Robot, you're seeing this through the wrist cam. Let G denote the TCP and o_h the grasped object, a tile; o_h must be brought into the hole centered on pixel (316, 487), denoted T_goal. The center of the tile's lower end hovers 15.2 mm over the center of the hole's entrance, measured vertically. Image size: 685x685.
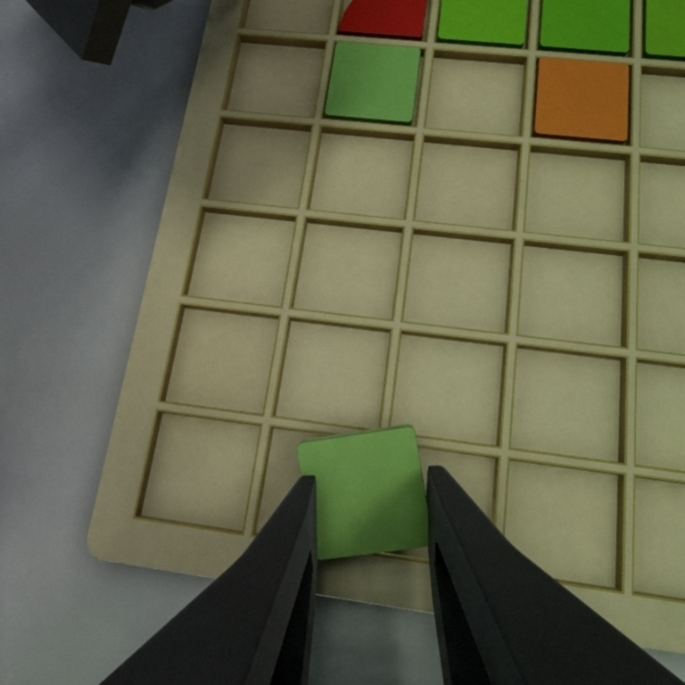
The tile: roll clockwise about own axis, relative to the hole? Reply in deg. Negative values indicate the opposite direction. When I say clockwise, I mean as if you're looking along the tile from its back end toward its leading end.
-16
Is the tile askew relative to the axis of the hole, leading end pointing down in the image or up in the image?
Up
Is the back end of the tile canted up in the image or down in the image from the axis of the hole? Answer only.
Down
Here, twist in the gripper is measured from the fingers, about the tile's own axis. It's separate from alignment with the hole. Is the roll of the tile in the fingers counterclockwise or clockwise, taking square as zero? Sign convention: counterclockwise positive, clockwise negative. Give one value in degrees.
9
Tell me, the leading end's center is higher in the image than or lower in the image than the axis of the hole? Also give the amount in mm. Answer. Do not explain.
0 mm
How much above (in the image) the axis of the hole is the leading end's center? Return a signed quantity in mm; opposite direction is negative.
0
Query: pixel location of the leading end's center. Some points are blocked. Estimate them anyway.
(365, 489)
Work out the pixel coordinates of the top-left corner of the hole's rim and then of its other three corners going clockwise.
(270, 426), (377, 441), (363, 551), (252, 534)
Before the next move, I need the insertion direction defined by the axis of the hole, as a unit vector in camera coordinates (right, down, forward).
[0.05, 0.23, 0.97]
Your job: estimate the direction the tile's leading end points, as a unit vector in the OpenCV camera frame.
[0.11, -0.02, 0.99]
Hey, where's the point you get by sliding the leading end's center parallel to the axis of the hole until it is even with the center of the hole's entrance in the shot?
(365, 487)
